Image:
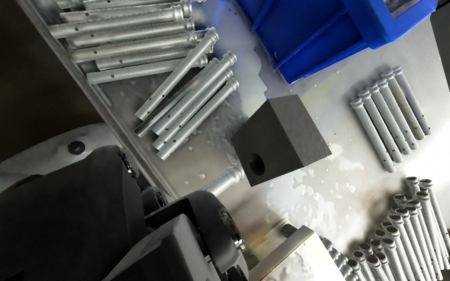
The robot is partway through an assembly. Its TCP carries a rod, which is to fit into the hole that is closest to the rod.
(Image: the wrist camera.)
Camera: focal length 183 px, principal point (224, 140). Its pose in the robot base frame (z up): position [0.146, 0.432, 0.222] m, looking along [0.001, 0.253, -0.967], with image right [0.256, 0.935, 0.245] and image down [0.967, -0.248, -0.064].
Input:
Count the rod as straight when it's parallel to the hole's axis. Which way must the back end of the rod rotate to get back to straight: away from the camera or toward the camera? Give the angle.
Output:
Away from the camera, 6°
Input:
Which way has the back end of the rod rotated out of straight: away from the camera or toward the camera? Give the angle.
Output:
Toward the camera, 6°
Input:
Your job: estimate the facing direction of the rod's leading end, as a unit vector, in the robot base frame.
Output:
[-0.20, 0.90, -0.38]
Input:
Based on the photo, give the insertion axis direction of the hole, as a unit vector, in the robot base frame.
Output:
[0.00, 0.97, -0.24]
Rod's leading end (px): (238, 170)
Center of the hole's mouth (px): (256, 164)
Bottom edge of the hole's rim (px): (260, 175)
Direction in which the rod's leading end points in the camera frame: [0.70, -0.39, 0.60]
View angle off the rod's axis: 55°
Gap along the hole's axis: 18.8 mm
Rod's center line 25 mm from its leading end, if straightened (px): (210, 181)
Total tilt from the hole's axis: 14°
